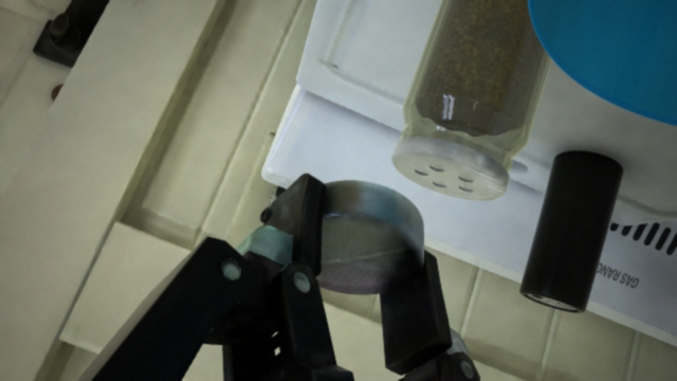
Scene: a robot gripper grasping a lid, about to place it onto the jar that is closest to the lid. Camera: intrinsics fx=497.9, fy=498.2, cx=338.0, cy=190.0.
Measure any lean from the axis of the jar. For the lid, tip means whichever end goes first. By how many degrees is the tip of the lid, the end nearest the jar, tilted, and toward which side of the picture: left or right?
13° to the left
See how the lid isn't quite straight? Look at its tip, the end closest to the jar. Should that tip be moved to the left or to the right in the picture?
Right
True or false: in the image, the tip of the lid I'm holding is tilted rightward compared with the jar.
False
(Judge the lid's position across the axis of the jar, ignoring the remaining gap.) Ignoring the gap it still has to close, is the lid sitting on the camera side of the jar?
No
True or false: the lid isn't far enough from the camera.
False
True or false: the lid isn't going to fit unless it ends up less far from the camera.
True
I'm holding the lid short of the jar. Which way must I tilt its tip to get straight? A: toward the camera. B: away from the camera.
A
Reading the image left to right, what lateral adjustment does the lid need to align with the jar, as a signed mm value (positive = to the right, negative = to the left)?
+23 mm
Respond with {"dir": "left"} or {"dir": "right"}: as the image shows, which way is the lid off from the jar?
{"dir": "left"}
